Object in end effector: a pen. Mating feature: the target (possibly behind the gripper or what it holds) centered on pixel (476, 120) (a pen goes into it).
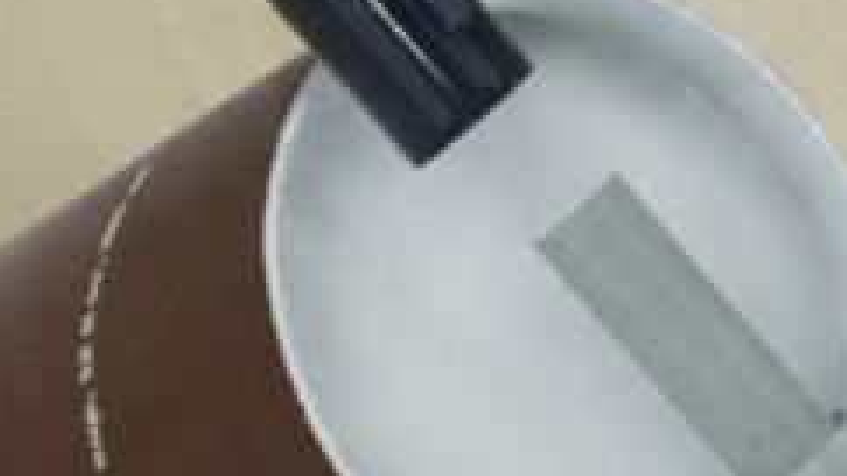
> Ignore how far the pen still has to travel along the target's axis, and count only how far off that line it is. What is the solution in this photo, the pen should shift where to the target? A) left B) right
A
